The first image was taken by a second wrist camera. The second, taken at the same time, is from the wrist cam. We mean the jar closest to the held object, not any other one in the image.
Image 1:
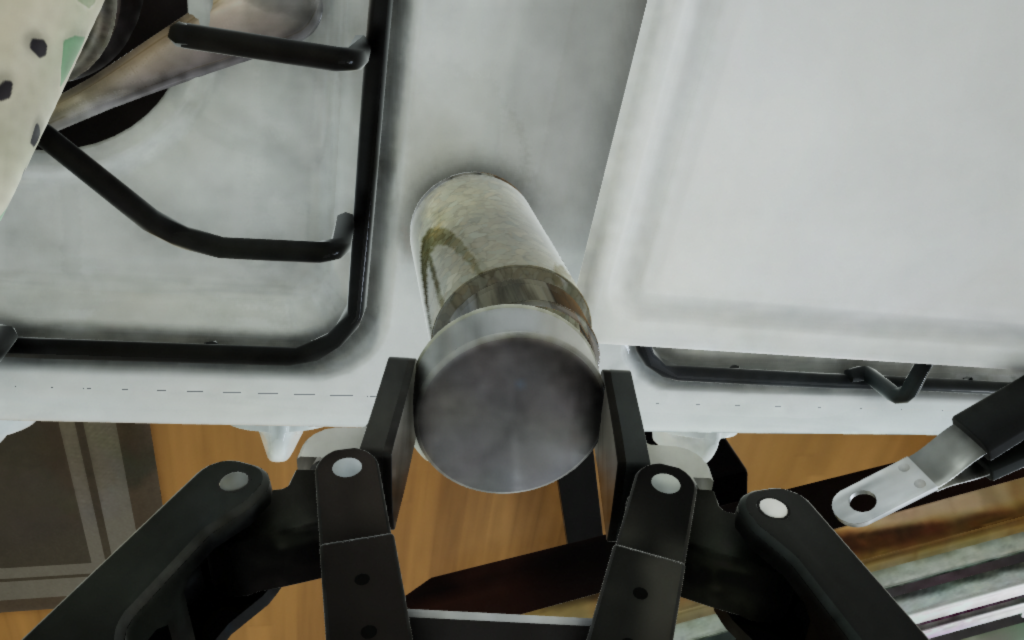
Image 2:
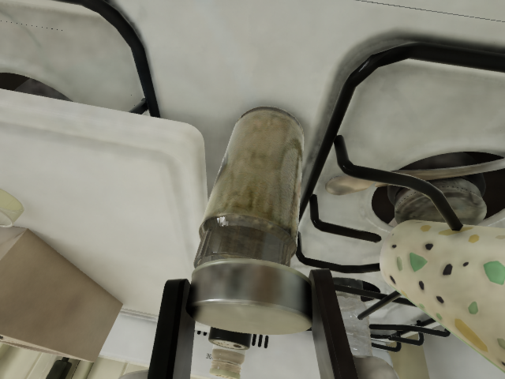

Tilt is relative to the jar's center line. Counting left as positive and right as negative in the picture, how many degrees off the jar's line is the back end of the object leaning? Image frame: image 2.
-4.4°
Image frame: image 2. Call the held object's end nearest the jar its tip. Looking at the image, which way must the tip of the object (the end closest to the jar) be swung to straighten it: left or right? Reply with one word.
right
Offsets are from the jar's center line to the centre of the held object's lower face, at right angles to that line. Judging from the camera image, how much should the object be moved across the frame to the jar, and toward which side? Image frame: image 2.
4.8 mm toward the left
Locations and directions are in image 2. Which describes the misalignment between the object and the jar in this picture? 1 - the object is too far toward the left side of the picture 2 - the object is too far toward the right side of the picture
2
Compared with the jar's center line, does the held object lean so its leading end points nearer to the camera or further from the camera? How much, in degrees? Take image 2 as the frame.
nearer, 1.0°
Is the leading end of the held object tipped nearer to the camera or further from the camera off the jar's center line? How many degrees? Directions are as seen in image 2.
nearer, 1.0°
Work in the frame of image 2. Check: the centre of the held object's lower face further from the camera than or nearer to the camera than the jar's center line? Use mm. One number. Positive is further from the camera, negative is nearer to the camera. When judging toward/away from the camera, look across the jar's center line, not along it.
-3.2
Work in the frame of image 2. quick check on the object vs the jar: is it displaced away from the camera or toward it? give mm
toward the camera, 3.2 mm
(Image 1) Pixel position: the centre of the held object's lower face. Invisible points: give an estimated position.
(505, 386)
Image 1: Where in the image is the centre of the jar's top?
(524, 369)
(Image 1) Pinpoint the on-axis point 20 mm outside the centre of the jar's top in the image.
(543, 418)
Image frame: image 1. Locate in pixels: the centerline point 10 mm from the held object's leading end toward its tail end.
(510, 410)
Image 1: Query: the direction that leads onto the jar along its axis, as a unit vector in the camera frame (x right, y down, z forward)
[-0.19, -0.49, 0.85]
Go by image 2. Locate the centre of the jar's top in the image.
(240, 275)
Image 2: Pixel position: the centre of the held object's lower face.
(251, 282)
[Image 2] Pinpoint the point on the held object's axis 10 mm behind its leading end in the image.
(249, 310)
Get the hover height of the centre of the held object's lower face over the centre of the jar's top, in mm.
2.9 mm
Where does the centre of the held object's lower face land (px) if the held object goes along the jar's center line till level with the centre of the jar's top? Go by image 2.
(252, 275)
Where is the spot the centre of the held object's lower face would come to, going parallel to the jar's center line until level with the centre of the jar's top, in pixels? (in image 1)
(503, 379)
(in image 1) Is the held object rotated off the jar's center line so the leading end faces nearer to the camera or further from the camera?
further
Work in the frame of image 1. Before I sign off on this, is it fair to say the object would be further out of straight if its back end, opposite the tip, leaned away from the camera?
No
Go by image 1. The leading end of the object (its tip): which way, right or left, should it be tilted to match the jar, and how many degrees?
Left, 3.5°
